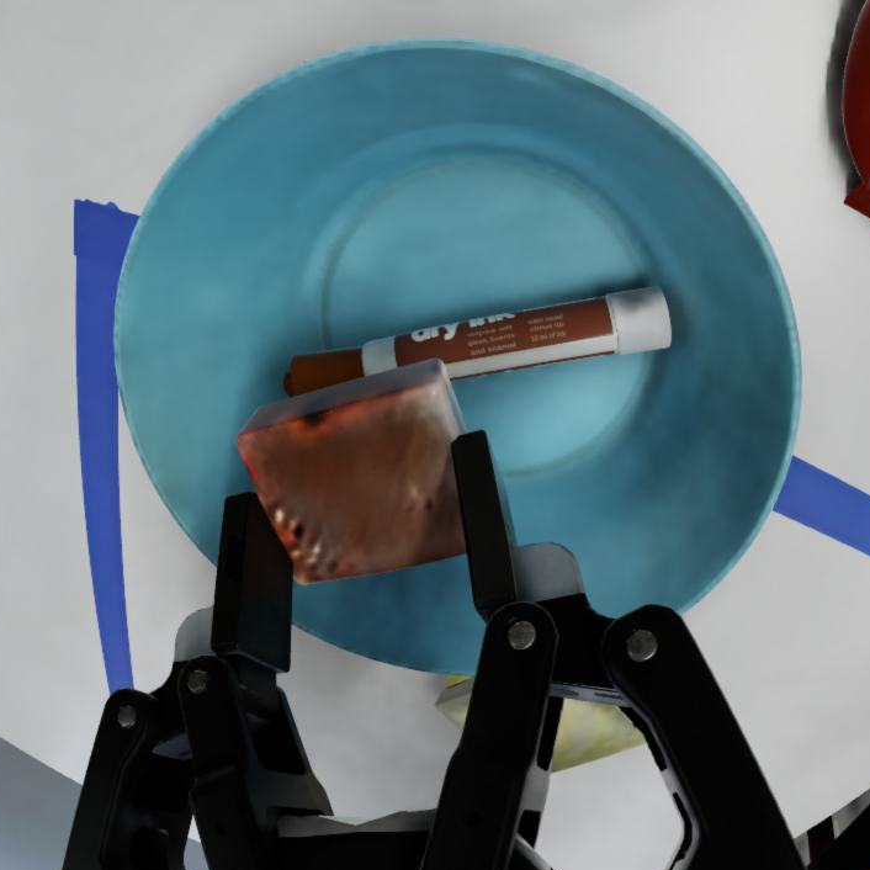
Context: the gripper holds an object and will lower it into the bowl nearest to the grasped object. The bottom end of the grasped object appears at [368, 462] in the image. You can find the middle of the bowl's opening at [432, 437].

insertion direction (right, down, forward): [0.25, -0.54, 0.80]
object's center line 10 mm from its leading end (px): [361, 487]

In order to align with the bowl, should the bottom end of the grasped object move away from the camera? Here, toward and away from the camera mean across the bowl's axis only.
no
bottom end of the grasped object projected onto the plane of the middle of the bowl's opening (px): [375, 449]

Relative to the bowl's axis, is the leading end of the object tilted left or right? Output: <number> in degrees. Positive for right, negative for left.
-6

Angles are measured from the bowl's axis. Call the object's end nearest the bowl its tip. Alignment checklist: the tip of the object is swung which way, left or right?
left
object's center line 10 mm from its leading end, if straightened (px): [356, 486]

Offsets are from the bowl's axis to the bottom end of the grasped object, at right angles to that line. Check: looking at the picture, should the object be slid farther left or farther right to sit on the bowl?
Farther right

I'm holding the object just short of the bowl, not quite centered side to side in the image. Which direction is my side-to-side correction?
Rightward.
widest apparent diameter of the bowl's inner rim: 679 px
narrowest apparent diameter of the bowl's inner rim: 608 px
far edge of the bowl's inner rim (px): [337, 642]
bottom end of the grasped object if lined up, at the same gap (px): [428, 450]
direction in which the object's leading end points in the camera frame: [0.15, -0.56, 0.81]
